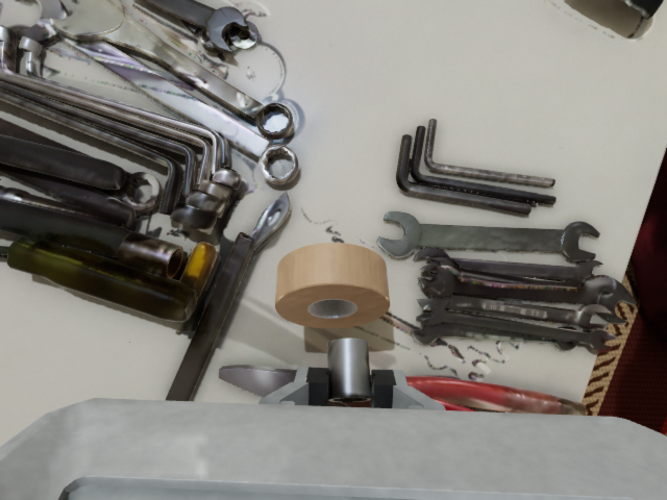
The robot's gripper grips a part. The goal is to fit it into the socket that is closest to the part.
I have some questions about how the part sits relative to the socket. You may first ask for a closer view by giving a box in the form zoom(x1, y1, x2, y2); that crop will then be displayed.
zoom(280, 270, 430, 420)
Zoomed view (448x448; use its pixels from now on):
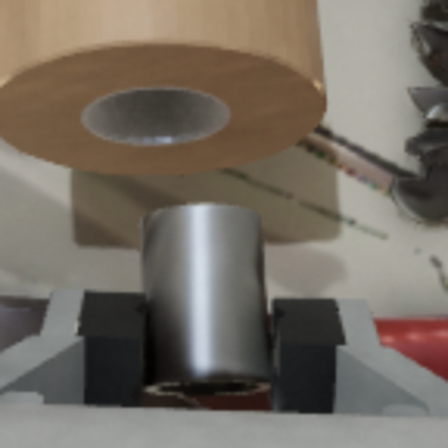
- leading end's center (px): (200, 217)
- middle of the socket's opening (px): (155, 117)
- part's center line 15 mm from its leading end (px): (204, 312)
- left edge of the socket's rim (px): (85, 119)
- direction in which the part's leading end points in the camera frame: [-0.03, -0.90, 0.43]
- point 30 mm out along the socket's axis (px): (159, 295)
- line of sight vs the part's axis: 77°
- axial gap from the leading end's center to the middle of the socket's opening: 17.0 mm
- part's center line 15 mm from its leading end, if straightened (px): (203, 310)
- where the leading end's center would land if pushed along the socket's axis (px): (196, 121)

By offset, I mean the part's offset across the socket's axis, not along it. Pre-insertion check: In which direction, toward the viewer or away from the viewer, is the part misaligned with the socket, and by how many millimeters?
Away from the viewer, 2.1 mm

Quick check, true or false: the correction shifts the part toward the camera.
True

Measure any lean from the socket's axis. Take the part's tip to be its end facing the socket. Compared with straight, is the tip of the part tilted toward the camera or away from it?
The tip is tilted 5° toward the camera.
